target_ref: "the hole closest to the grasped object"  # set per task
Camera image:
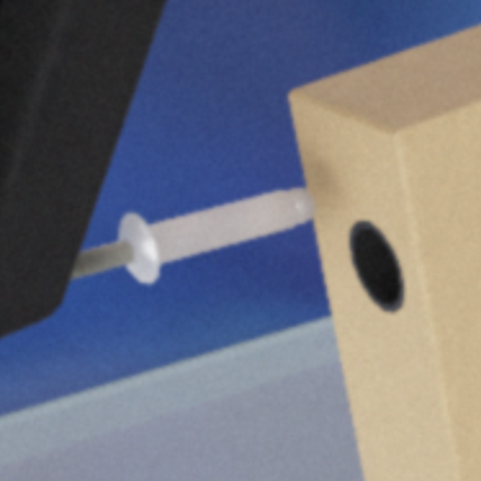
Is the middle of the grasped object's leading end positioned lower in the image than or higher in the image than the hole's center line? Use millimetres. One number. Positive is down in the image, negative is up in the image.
-7.3
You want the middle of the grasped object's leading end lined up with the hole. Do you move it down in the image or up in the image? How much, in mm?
down, 7.3 mm
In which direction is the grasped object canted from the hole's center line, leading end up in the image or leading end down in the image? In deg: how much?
down, 5 degrees
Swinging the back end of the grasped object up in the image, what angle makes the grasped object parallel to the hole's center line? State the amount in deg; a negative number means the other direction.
-5
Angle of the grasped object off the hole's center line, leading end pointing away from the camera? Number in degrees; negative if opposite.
4
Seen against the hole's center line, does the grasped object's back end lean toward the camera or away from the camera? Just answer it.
toward
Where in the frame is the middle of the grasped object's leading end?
(312, 202)
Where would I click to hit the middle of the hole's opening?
(376, 266)
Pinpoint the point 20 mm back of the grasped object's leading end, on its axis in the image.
(112, 255)
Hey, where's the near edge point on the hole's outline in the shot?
(394, 260)
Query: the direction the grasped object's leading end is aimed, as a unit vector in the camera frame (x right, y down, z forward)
[0.76, -0.33, 0.56]
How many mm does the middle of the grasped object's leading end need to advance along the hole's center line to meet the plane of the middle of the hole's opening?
3.2 mm
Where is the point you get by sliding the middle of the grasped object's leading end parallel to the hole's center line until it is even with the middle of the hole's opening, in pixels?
(342, 190)
